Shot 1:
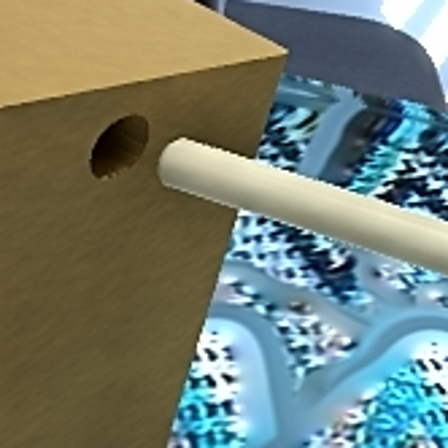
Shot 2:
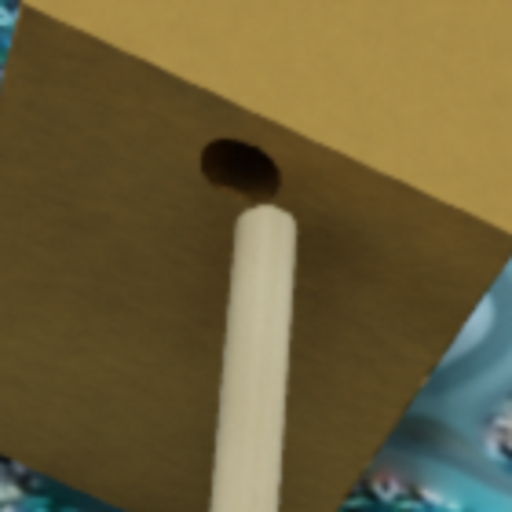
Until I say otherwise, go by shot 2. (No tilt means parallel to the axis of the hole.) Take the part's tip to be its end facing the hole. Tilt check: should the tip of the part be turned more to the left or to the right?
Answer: right
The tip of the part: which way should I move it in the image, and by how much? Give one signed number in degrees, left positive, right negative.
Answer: -15°
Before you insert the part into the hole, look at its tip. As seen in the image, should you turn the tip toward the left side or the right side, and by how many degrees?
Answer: The right side, 15 degrees
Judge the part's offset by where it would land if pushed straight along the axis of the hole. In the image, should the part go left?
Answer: Yes
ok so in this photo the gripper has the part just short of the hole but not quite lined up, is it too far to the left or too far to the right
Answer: too far to the right
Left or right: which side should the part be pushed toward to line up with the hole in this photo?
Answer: left
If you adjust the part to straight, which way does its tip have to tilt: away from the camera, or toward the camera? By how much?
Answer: Toward the camera, 4 degrees
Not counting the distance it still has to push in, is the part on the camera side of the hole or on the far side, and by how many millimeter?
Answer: On the far side, 1.2 mm.
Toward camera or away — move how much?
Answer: 1.2 mm toward the camera.
